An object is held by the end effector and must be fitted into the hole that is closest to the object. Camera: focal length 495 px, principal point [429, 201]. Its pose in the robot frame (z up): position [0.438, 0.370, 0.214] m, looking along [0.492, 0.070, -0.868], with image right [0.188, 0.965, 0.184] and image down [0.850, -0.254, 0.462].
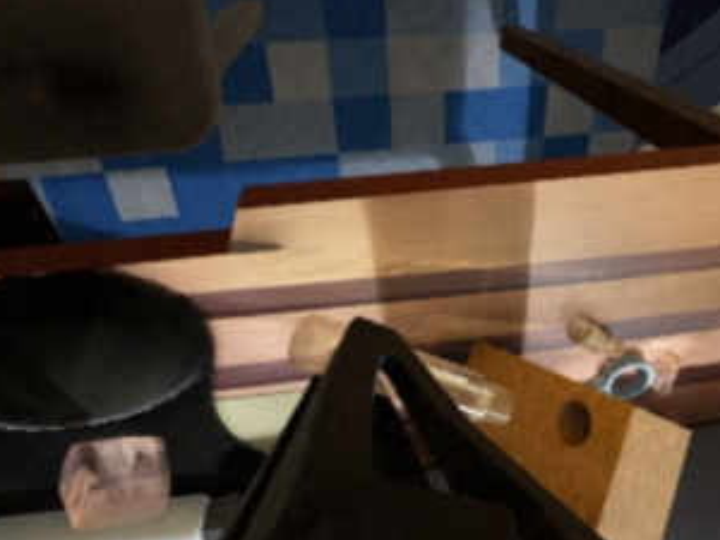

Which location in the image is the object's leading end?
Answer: [501, 406]

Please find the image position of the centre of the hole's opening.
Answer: [573, 423]

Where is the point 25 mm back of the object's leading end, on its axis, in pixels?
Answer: [437, 384]

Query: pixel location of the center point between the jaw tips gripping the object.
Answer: [361, 341]

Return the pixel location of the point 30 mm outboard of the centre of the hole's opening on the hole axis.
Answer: [507, 397]

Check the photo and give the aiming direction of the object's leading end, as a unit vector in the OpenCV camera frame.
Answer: [0.79, 0.43, 0.43]

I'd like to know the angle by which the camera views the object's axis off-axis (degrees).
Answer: 49

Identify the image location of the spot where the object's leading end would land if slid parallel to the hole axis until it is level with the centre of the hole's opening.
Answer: [567, 431]

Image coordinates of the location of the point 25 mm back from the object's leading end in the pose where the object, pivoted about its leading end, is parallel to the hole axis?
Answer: [437, 382]

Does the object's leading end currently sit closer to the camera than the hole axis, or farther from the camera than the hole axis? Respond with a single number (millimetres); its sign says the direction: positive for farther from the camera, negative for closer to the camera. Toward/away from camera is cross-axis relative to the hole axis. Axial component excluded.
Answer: 1.5

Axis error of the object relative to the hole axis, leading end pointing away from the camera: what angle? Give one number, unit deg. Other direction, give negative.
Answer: 1

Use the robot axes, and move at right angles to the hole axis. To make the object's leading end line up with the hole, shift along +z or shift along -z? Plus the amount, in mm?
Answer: 0.8 mm -z

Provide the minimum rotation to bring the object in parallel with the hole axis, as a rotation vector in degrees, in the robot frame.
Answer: [1, -1, 0]

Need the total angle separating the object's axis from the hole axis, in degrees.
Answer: 1
